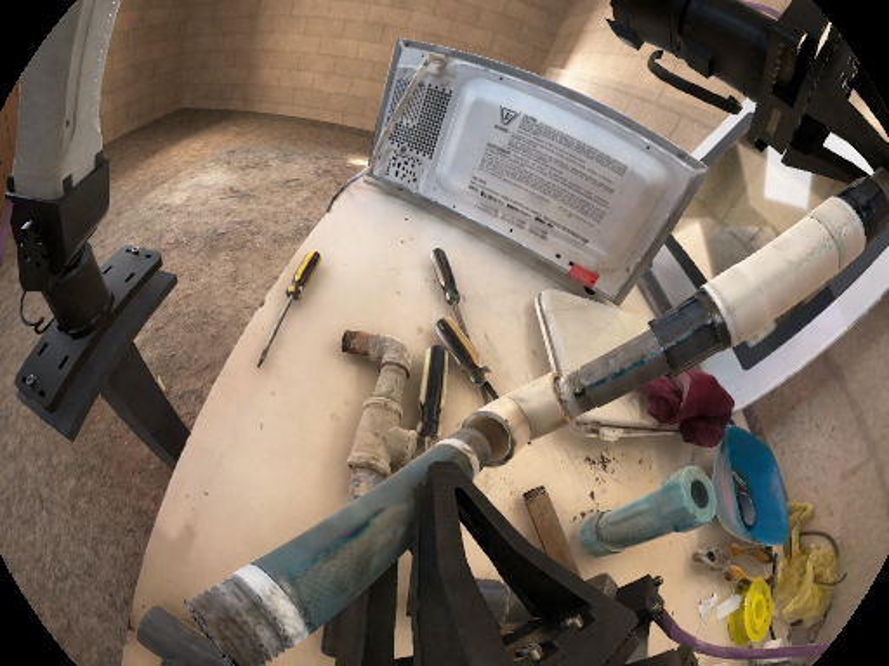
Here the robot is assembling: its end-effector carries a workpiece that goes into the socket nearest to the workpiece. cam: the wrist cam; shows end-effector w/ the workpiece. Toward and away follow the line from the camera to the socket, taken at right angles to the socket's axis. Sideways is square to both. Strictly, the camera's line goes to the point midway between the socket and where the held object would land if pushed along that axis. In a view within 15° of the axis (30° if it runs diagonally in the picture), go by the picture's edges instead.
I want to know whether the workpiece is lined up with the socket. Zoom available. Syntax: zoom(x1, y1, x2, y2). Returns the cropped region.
zoom(330, 350, 560, 580)
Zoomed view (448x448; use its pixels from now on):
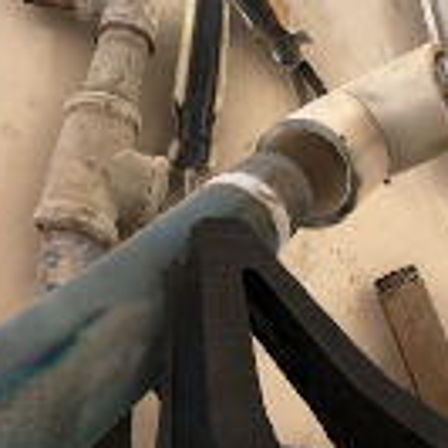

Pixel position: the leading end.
x=271, y=193

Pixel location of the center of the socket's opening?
x=304, y=174

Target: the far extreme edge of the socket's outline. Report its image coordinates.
x=272, y=197

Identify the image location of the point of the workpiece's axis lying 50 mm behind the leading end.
x=145, y=305

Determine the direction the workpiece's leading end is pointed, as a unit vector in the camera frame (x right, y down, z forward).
[0.47, -0.09, 0.88]

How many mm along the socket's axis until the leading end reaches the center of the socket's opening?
5.1 mm

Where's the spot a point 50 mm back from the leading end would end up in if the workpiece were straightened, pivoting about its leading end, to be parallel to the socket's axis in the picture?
x=128, y=288

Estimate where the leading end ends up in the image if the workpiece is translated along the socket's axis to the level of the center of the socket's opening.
x=282, y=186

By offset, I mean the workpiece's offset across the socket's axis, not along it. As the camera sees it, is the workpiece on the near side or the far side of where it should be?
the far side

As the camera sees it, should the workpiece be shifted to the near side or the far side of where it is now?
the near side

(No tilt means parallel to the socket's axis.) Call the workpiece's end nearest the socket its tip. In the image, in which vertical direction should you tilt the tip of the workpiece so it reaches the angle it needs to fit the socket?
Down

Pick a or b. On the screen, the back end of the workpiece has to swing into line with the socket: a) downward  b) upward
b

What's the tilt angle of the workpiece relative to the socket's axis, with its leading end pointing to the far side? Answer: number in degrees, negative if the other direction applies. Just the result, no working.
1

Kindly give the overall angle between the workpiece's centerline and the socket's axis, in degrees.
4°
